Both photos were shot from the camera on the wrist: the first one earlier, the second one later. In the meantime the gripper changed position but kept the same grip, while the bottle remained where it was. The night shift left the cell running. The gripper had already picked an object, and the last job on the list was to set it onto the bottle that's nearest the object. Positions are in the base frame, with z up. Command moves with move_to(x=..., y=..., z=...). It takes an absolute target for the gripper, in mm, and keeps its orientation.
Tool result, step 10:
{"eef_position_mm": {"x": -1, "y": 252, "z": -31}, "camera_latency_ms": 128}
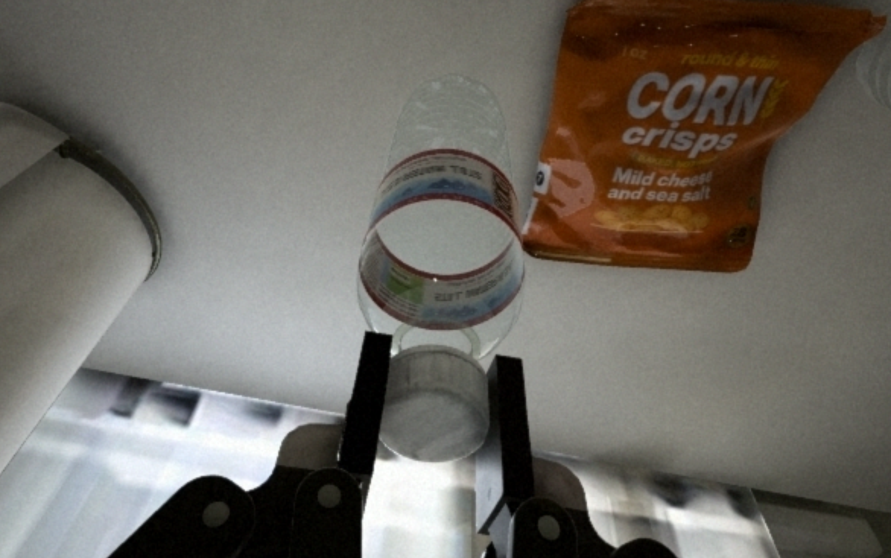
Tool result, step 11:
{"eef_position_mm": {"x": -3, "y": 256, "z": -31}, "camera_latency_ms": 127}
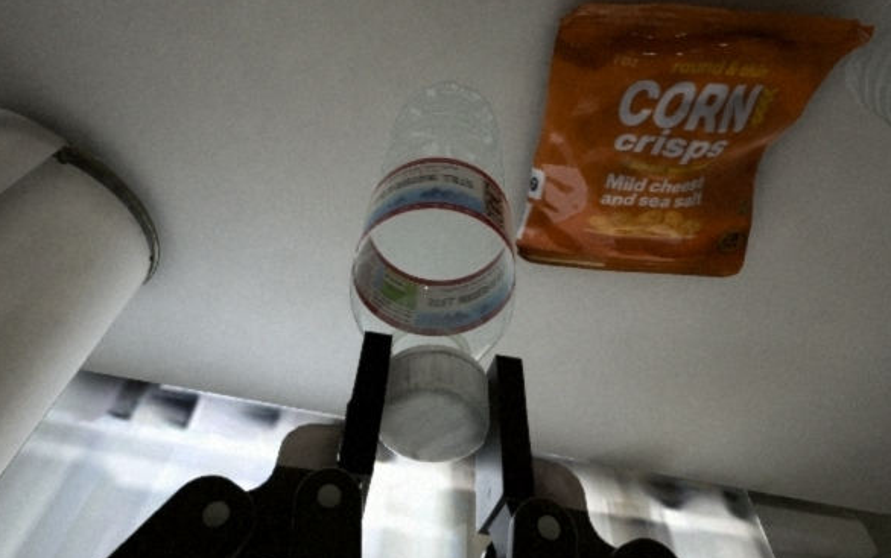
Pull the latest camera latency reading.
127 ms

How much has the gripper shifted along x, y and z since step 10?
{"x": -2, "y": 4, "z": 0}

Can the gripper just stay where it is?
move_to(x=-3, y=256, z=-31)
